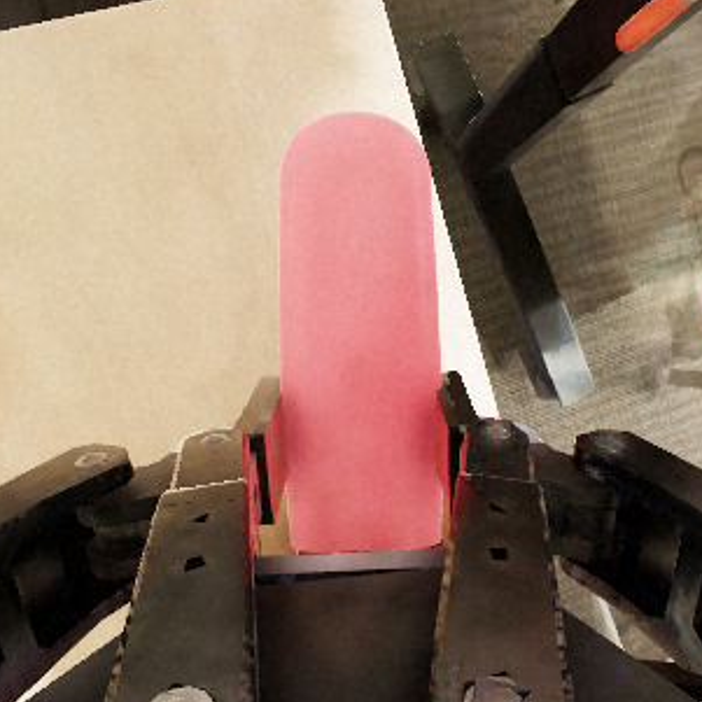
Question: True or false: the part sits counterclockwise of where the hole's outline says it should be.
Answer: False.
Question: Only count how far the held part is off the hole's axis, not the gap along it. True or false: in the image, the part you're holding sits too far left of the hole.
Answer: True
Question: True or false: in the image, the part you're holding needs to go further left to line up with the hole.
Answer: False
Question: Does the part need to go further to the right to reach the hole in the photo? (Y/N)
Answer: Y
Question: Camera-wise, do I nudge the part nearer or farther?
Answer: farther
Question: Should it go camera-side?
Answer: No.
